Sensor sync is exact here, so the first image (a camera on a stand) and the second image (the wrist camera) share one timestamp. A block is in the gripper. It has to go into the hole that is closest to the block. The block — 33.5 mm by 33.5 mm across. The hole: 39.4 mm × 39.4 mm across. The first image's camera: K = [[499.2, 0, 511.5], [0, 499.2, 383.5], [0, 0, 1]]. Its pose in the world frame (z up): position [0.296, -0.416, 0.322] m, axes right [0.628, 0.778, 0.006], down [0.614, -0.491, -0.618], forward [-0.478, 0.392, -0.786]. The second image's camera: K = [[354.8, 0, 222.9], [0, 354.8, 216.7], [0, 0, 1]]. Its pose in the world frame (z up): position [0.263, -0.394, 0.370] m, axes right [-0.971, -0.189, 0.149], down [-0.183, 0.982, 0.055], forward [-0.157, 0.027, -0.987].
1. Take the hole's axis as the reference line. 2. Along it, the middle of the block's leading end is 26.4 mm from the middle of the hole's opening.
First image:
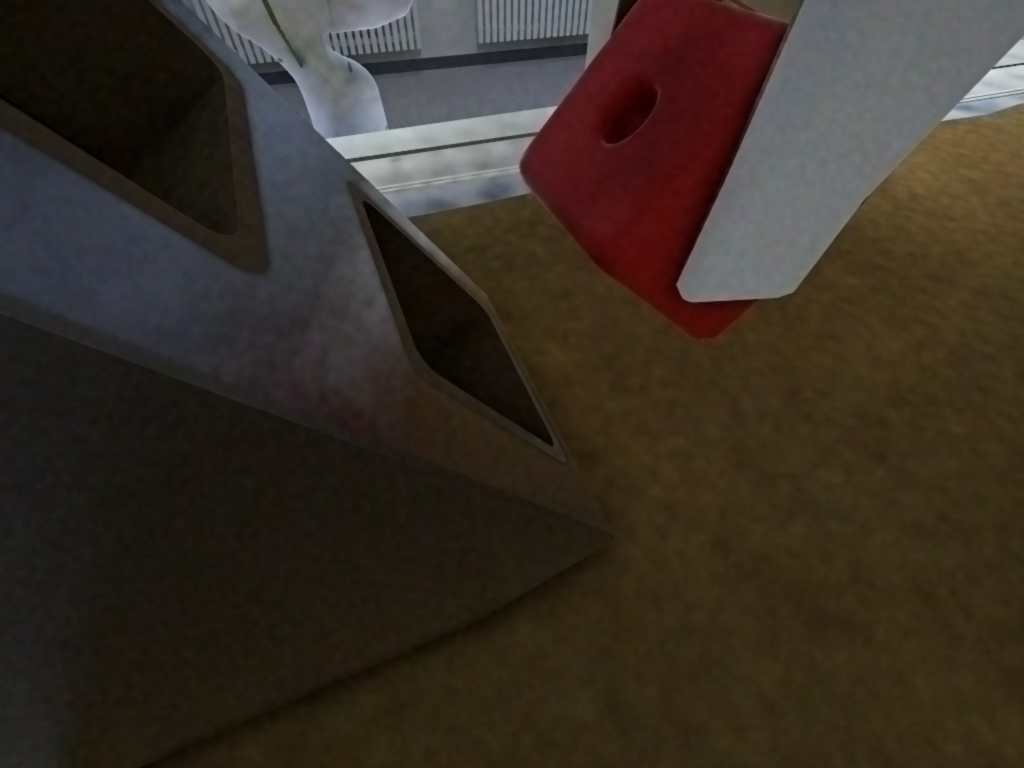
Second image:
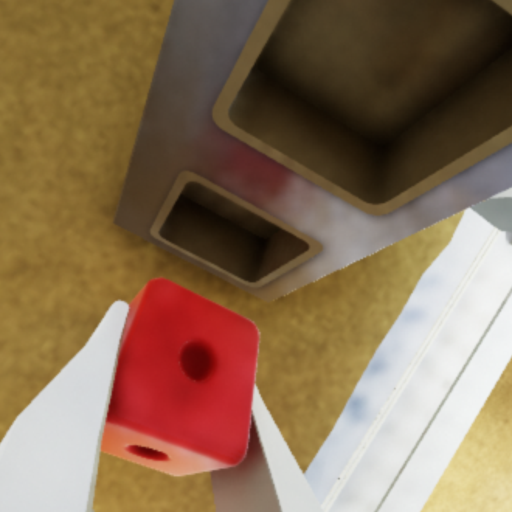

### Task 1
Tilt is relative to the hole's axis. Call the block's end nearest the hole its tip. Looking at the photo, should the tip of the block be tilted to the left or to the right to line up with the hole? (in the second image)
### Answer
To the right.
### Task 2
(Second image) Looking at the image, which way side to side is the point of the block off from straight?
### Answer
Left
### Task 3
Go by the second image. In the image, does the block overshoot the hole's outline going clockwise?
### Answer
Yes.
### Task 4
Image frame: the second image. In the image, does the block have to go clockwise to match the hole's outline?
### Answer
No.
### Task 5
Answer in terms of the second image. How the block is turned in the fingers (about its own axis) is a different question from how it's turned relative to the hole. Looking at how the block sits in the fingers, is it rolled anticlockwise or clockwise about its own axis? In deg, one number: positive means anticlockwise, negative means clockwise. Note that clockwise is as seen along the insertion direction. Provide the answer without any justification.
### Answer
3
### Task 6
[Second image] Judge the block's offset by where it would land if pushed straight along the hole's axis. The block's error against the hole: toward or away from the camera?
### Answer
Away
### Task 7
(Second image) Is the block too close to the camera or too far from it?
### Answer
Too far
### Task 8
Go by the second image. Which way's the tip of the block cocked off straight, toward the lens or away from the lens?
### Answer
Away
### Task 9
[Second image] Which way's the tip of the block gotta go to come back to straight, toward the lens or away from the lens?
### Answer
Toward
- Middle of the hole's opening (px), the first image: (463, 328)
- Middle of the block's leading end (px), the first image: (607, 260)
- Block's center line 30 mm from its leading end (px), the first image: (749, 104)
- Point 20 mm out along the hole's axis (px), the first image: (557, 256)
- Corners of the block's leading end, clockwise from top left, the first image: (507, 167), (614, 255), (706, 352), (595, 268)
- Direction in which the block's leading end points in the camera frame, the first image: [-0.63, 0.68, 0.37]
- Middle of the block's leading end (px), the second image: (185, 320)
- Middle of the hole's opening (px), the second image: (226, 240)
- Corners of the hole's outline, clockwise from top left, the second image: (189, 177), (314, 246), (252, 284), (156, 235)
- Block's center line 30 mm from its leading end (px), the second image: (152, 435)
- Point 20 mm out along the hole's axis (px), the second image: (203, 296)
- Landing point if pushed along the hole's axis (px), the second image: (215, 246)
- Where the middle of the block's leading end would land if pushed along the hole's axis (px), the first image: (486, 350)
